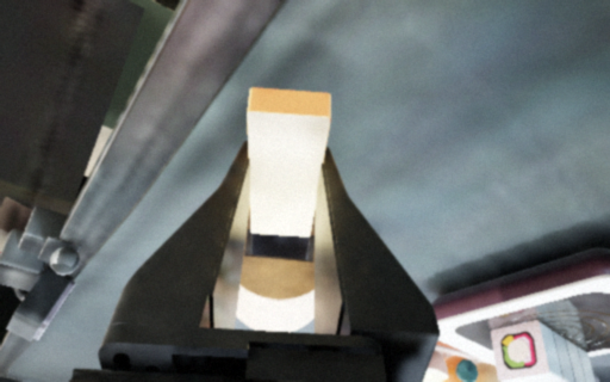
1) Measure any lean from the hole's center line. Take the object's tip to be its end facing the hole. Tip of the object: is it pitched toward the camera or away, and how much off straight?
Away, 2°
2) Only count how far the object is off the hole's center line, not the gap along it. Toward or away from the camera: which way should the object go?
Away from the camera
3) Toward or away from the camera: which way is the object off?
Toward the camera
